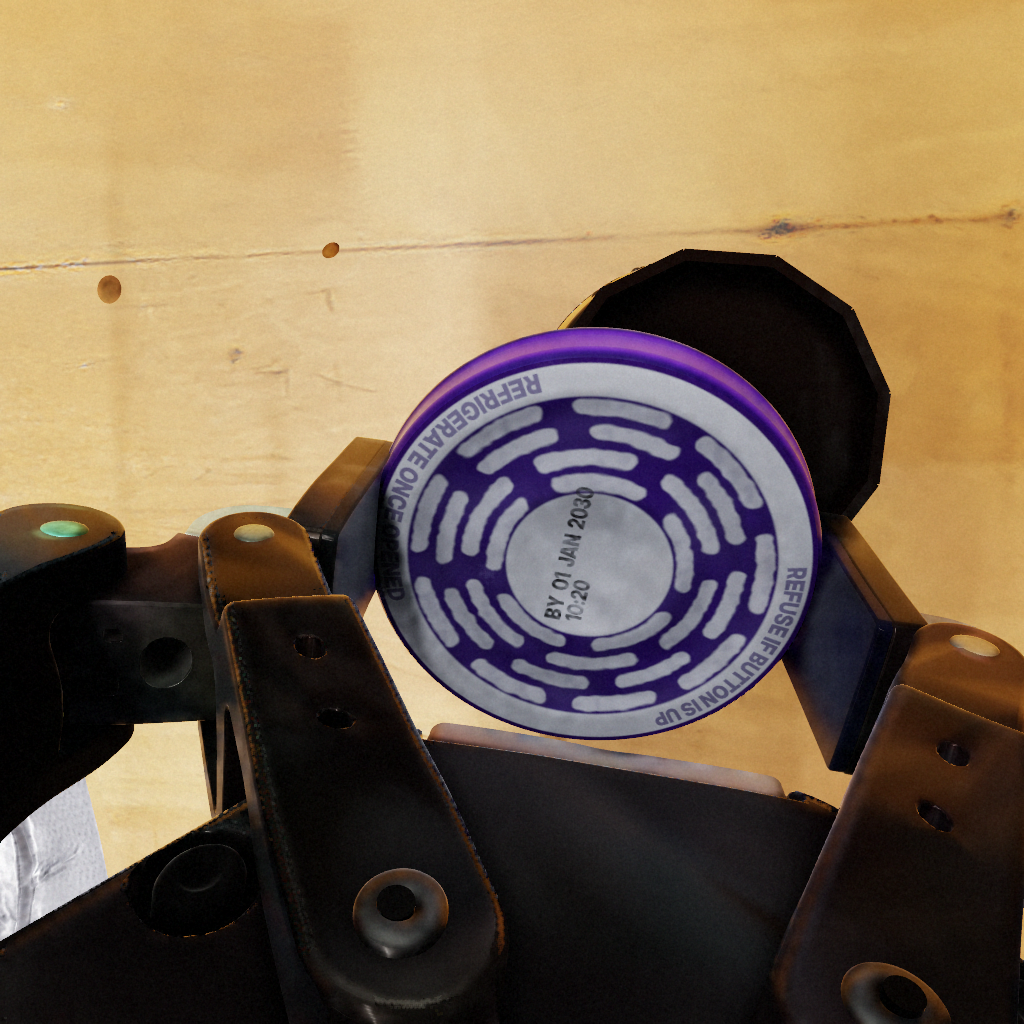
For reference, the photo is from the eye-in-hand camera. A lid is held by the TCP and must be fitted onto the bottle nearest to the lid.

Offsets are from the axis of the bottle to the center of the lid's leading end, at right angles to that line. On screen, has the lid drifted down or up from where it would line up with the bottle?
Down

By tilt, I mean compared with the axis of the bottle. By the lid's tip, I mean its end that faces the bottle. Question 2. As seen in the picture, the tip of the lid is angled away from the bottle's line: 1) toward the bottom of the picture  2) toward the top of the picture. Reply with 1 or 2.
2

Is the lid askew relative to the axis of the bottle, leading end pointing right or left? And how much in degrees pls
1° right

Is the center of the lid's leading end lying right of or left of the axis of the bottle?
left

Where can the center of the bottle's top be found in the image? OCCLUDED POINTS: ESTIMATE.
(711, 422)

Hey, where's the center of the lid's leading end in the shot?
(590, 540)

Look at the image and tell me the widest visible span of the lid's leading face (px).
440

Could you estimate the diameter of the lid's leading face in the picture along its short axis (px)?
382

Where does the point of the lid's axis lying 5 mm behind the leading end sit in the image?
(589, 556)

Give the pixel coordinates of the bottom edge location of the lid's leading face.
(591, 709)

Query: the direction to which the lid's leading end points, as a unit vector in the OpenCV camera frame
[0.11, -0.46, 0.88]

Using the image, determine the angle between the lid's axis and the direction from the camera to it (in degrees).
29

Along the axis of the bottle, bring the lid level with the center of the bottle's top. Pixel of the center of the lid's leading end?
(591, 530)

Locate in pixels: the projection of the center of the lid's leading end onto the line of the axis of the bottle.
(726, 417)

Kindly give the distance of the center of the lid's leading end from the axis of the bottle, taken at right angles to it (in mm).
27.6

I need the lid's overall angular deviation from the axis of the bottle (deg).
24
